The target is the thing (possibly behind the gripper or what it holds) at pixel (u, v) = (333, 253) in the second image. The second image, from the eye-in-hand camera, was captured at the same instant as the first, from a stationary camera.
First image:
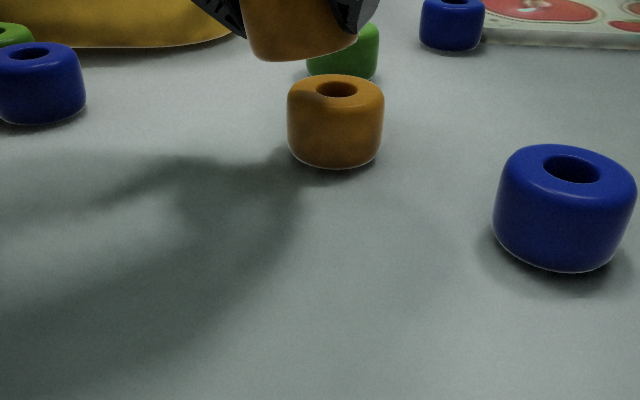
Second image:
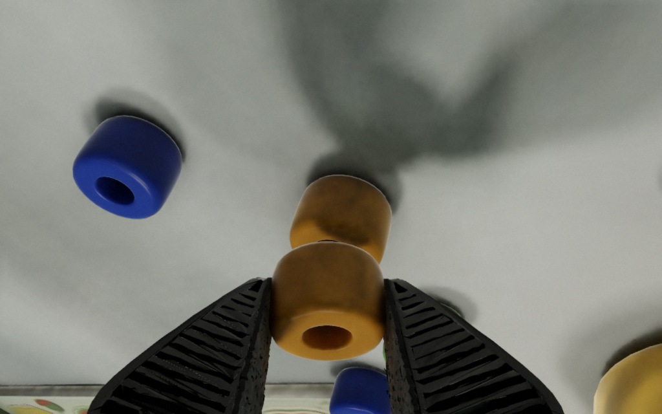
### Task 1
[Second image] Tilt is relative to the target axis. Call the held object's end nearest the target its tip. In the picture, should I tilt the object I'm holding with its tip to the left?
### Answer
No

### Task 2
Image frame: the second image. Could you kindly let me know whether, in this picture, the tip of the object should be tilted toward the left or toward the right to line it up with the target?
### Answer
The tip should be tilted toward the right.

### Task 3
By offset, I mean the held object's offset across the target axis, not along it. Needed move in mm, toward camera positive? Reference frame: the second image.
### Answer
-12.2 mm

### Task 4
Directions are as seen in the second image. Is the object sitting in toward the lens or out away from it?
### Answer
in
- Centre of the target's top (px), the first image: (336, 88)
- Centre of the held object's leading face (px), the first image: (307, 50)
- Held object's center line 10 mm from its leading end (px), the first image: (299, 8)
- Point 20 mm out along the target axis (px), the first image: (339, 15)
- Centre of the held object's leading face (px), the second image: (328, 269)
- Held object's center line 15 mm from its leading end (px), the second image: (327, 322)
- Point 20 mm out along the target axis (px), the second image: (315, 314)
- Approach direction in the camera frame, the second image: [0.24, -0.74, 0.62]
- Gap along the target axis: 13.6 mm
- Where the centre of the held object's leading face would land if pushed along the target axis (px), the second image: (340, 228)
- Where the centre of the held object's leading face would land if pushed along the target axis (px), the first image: (306, 100)

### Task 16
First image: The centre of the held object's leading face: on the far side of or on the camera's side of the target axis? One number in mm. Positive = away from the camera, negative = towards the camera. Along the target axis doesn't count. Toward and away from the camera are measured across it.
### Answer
-9.2
